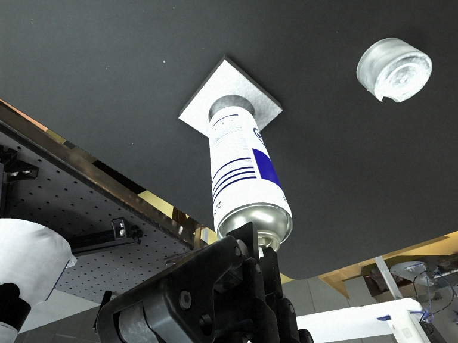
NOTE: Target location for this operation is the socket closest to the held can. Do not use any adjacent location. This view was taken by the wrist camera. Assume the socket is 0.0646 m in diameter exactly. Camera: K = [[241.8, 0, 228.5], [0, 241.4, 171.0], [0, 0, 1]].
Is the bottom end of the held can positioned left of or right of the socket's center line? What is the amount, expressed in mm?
0 mm
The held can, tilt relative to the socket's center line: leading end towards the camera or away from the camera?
Away
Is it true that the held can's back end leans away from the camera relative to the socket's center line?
No
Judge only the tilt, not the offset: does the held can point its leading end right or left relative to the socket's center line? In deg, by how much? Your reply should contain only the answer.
5 degrees left
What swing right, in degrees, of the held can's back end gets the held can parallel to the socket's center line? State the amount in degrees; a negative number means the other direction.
-5
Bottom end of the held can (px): x=232, y=127
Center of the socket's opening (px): x=231, y=117
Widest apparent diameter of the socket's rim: 47 px
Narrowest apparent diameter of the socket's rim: 42 px
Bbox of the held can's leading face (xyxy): [209, 105, 254, 146]
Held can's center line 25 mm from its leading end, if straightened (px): x=232, y=138
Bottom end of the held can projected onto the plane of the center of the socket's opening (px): x=231, y=117
